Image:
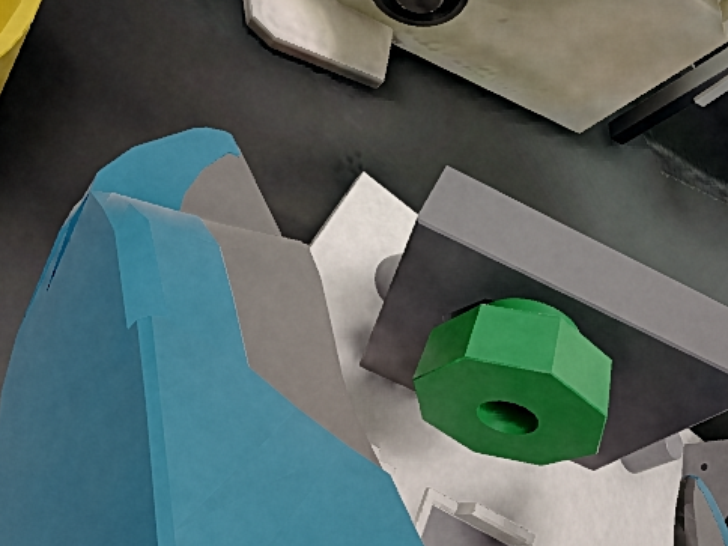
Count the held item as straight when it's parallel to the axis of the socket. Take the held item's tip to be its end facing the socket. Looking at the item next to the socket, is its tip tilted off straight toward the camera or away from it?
Its tip is tilted off away from the camera.
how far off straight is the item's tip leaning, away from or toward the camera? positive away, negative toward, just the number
+5°
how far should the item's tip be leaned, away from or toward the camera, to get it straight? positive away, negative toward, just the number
-5°
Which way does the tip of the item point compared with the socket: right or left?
Left
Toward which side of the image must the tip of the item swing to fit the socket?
Right
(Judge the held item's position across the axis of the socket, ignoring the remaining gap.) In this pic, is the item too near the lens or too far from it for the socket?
Too near
